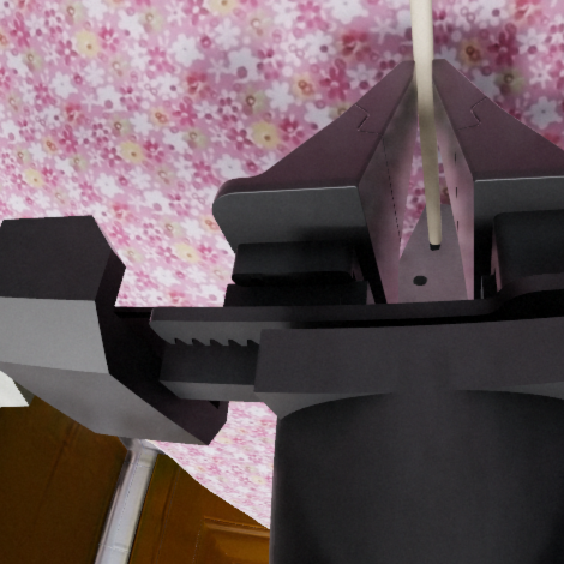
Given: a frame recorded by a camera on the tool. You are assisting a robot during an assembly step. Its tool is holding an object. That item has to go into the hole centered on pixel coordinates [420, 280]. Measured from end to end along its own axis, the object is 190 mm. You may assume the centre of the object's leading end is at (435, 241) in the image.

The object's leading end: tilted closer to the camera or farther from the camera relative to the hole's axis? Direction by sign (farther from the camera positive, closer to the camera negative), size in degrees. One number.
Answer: 0.9
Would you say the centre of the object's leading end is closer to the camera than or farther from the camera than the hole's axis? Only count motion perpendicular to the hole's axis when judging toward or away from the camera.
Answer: closer
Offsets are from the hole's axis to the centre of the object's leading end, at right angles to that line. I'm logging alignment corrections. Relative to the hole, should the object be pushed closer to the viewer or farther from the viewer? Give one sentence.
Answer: It should be pushed farther from the viewer.
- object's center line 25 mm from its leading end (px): (431, 182)
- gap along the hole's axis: 19.8 mm
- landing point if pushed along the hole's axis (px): (439, 282)
